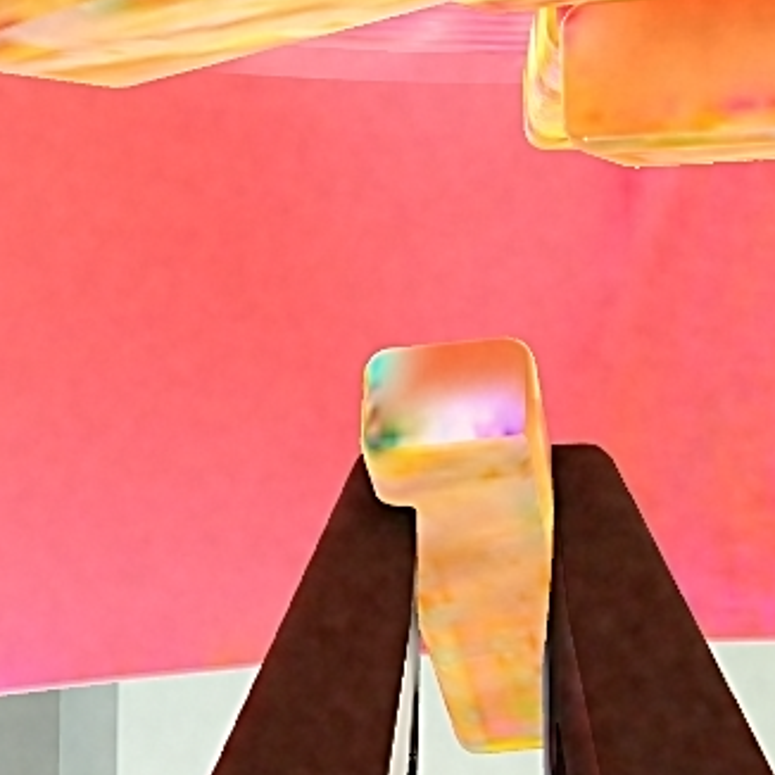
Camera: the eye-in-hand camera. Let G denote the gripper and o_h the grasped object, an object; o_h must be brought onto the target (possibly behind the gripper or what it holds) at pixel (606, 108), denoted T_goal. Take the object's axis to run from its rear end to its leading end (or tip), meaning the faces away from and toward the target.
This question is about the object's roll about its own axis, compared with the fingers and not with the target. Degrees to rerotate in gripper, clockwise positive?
+9°
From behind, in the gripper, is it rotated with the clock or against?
against
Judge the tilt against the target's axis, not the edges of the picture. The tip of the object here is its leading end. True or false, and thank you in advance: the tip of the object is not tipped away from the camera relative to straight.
False
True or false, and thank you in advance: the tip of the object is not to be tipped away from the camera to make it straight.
True
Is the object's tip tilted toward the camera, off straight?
No.
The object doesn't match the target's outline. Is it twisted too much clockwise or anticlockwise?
anticlockwise
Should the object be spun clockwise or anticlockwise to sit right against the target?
clockwise
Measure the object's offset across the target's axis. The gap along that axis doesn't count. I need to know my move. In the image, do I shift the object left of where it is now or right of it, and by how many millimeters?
Right of it, 8 mm
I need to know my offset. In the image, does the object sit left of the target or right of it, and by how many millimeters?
Left of it, 8 mm
